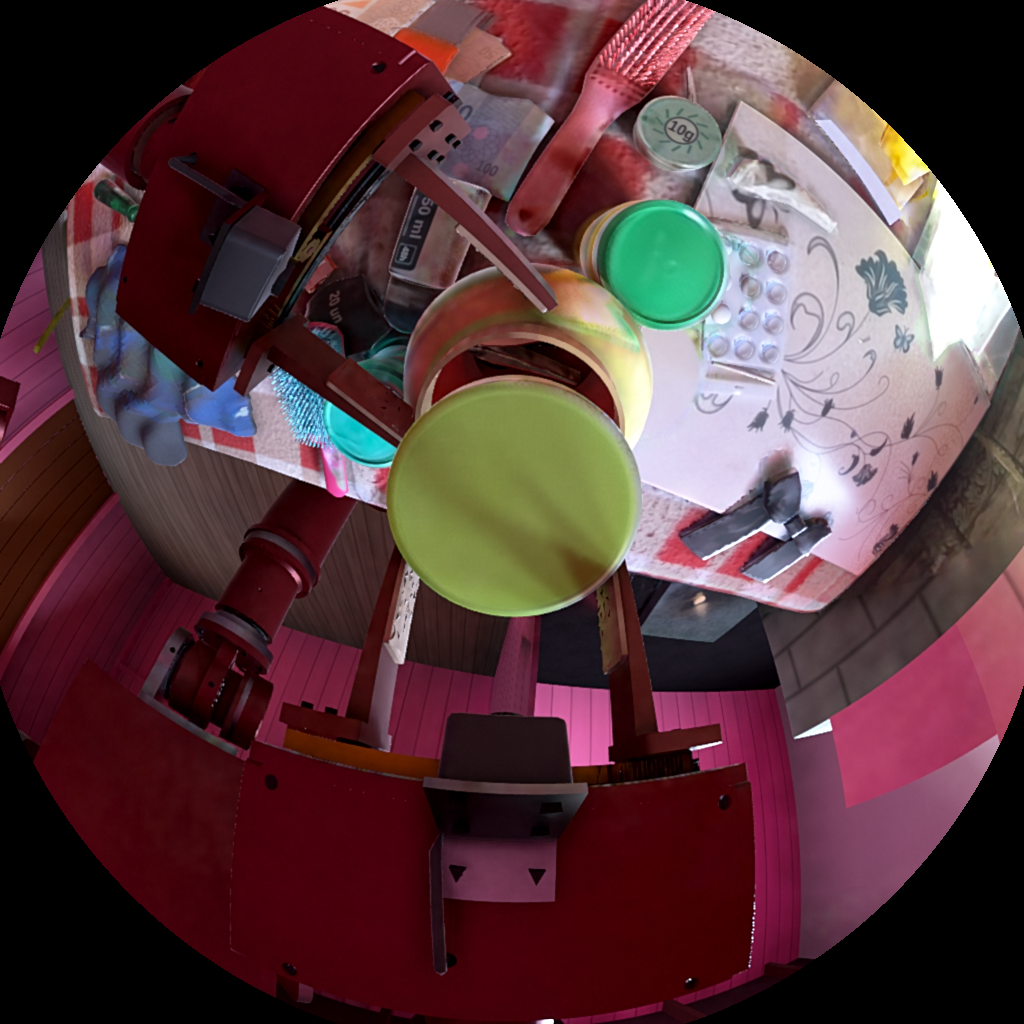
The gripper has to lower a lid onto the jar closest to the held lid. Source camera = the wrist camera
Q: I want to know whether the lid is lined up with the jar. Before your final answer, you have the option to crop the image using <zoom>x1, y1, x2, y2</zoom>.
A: <zoom>250, 210, 750, 710</zoom>
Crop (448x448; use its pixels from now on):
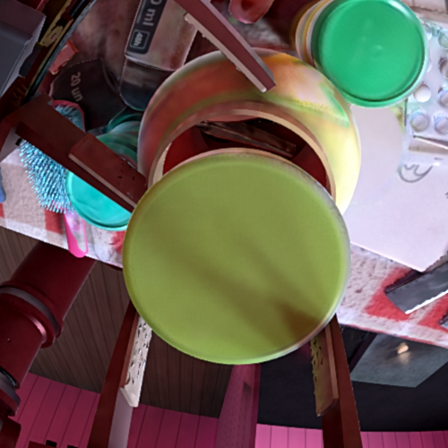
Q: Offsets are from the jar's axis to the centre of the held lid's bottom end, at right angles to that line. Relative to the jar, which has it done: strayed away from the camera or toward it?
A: away
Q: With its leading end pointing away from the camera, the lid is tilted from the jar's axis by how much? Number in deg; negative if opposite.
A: 17
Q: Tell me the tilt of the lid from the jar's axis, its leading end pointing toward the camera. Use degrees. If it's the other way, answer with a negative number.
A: -17
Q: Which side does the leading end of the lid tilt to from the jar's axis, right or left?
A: Left
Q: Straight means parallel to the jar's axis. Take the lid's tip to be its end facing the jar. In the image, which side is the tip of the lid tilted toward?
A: Left
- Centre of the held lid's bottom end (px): (236, 256)
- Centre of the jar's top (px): (240, 203)
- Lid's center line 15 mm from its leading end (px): (236, 272)
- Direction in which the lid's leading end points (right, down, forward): [0.01, -0.41, 0.91]
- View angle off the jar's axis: 30 deg
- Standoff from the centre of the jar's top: 16.7 mm
